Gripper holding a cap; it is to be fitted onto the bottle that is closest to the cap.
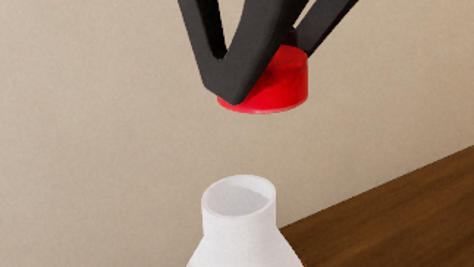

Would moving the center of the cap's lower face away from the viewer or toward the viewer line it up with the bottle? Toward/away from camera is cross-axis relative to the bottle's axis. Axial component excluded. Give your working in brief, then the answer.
Lower end at (263,96), bottle at (239,194)
Gap along the axis ≈ 31.7 mm
Pushed straight on, it lands at (264,174)
Its miss has a component of 18.2 px away from the viewer
Scale that way ≈ 1.61 px/mm
Offset = 18.2 / 1.61 = 11.3 mm
Answer: Toward
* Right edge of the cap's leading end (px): (307,94)
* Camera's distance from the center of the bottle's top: 14.7 cm
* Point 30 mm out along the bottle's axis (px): (236,115)
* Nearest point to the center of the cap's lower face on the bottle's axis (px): (236,110)
